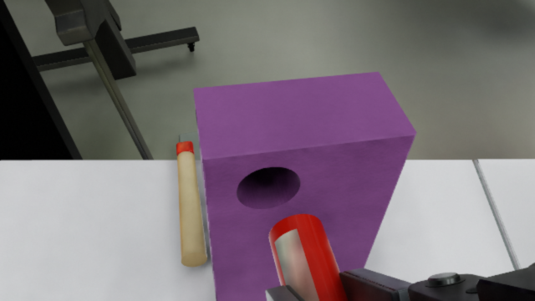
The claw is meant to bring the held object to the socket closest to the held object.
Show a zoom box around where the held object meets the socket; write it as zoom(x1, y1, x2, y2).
zoom(200, 91, 410, 301)
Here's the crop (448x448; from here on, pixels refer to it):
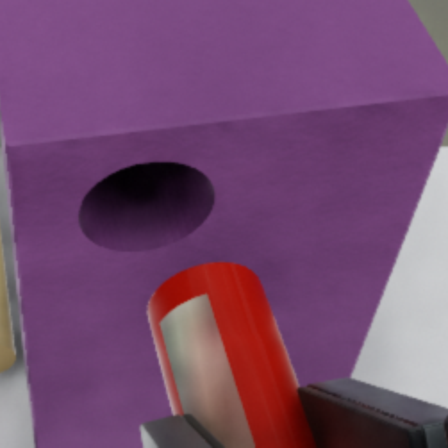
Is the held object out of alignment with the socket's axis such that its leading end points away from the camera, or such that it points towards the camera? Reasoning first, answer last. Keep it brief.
Leading end at [204, 299]
20 mm back along its center line: [245, 430]
If it were straight, that would be at [243, 435]
The difference has a component of 3.9 px towards the camera
At about 3.49 px/mm, that's 3.9 / 3.49 = 1.1 mm
Its tail end leans asin(1.1 / 20) = 3° that way, so its leading end points away from the camera
Final answer: Away
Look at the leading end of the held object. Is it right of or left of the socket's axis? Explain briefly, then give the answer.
Leading end at [204, 299], socket at [147, 208]
Gap along the axis ≈ 17.1 mm
Pushed straight in, it lands at [177, 203]
Its miss has a component of 30.3 px right
Scale that way ≈ 6.71 px/mm
Offset = 30.3 / 6.71 = 4.5 mm
Final answer: Right
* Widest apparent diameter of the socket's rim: 139 px
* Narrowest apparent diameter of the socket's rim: 86 px
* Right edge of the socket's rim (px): [214, 190]
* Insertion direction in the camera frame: [-0.20, -0.71, 0.68]
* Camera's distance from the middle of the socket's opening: 14.0 cm
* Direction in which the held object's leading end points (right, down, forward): [-0.20, -0.67, 0.72]
